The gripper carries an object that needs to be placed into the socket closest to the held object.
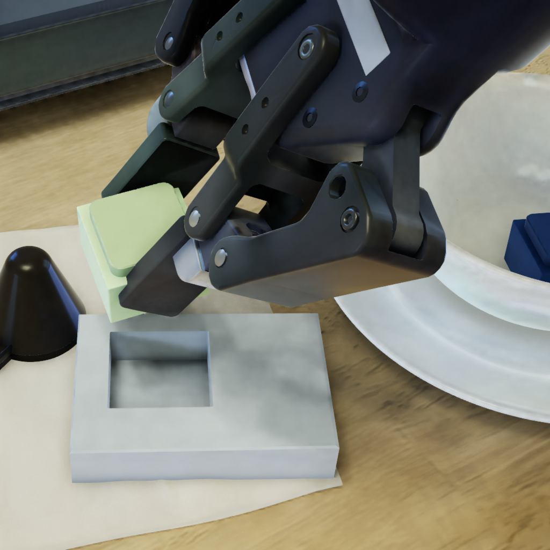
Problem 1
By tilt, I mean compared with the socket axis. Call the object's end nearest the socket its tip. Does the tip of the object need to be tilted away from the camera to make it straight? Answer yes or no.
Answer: no
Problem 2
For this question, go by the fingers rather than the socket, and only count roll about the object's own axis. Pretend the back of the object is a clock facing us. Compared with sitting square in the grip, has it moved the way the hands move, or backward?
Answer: It has moved backward, 9°.
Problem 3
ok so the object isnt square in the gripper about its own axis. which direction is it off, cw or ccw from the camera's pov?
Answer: ccw
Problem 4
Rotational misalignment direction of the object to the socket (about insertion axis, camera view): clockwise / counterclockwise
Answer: counterclockwise
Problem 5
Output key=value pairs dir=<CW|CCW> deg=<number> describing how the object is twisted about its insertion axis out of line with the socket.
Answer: dir=CCW deg=18
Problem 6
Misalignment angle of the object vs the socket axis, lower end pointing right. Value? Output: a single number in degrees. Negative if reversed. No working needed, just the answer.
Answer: +1
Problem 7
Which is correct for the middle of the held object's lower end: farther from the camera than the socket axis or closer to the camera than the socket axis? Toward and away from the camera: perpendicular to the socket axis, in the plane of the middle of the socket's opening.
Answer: farther
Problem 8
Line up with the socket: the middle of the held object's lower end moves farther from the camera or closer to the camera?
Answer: closer
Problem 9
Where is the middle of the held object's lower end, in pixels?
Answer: [144, 268]
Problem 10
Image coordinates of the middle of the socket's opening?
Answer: [160, 368]
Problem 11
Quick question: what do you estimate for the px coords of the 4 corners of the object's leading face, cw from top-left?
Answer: [80, 242], [175, 216], [209, 294], [110, 323]
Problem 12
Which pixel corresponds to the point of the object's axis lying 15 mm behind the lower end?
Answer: [143, 241]
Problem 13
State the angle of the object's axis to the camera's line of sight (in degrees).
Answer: 34
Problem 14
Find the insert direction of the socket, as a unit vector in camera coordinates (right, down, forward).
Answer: [-0.08, 0.73, 0.68]
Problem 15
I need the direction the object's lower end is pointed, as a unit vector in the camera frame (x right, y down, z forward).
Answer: [-0.08, 0.55, 0.83]
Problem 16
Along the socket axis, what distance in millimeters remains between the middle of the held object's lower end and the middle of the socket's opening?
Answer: 32.2 mm
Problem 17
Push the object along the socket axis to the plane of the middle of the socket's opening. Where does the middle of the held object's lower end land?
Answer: [144, 338]
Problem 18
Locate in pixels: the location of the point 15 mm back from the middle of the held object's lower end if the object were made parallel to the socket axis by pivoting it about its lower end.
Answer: [143, 232]
